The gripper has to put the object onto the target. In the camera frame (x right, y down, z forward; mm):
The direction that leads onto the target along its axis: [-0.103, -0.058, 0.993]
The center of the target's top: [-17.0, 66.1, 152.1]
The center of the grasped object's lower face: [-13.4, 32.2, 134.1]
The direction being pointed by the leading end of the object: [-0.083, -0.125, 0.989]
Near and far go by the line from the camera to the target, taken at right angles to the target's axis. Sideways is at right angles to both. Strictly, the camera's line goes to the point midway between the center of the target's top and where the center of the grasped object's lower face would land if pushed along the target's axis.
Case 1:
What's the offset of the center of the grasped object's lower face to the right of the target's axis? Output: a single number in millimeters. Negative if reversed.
1

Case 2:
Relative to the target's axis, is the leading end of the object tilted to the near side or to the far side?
Near side

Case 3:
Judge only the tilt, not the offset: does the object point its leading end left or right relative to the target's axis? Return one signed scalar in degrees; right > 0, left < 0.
1

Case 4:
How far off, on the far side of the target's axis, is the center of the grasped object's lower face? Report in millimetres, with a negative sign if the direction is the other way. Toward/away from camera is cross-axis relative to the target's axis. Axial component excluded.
-35
